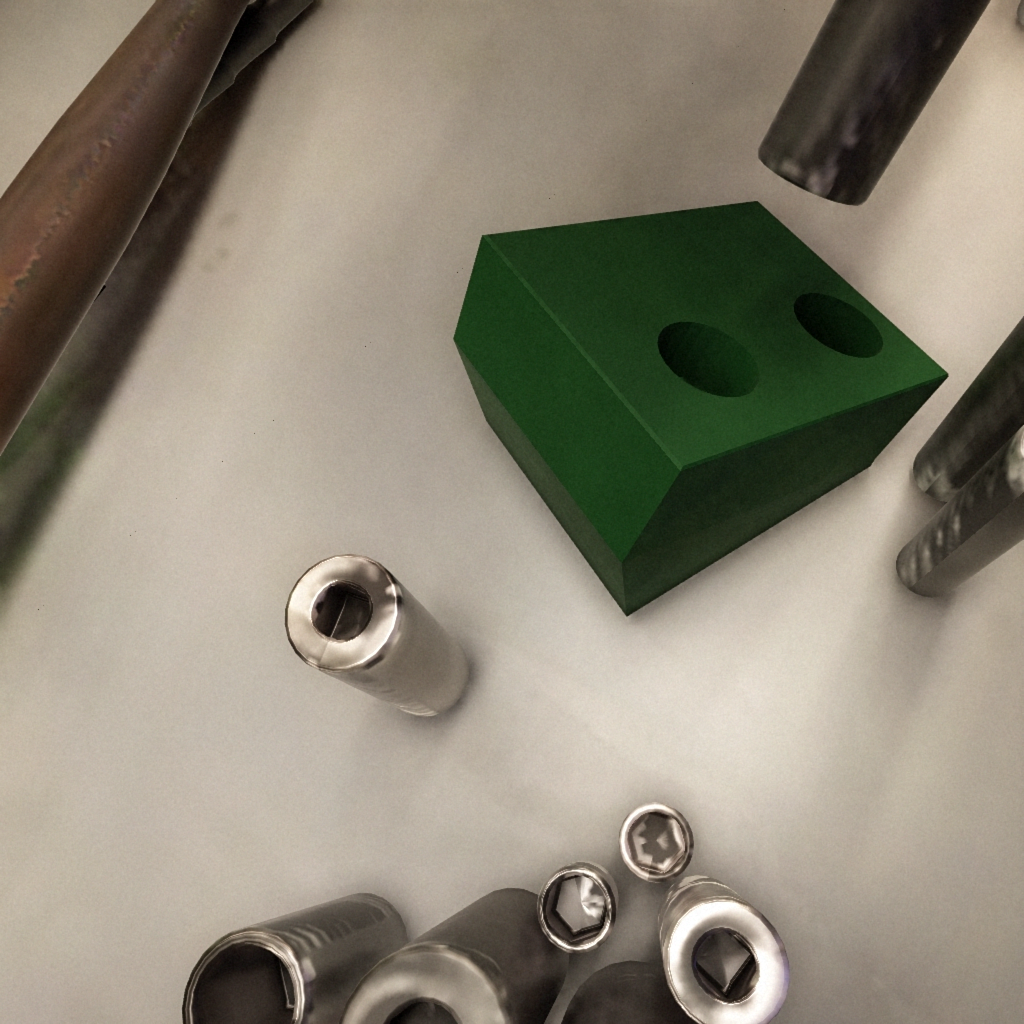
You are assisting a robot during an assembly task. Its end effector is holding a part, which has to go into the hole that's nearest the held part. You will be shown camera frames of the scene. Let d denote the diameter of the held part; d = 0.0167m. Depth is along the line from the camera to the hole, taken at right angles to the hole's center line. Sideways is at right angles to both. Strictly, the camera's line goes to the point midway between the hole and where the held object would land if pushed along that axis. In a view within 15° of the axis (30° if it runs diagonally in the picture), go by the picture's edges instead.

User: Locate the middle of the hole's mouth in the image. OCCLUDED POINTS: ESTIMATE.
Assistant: (708, 358)
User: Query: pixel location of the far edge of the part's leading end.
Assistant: (814, 170)
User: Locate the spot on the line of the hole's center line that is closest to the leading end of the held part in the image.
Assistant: (812, 182)
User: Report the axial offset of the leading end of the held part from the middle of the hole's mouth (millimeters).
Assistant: 33.2
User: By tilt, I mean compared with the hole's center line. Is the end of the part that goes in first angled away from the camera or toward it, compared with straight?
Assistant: toward
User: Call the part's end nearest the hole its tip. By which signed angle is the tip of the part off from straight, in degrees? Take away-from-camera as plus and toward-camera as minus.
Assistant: -11°
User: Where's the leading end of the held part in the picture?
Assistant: (808, 180)
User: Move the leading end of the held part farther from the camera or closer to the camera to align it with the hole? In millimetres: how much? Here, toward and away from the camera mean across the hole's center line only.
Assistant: 0.0 mm
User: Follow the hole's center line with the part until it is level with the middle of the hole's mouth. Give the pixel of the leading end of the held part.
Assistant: (705, 356)
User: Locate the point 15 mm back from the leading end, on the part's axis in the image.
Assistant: (871, 70)
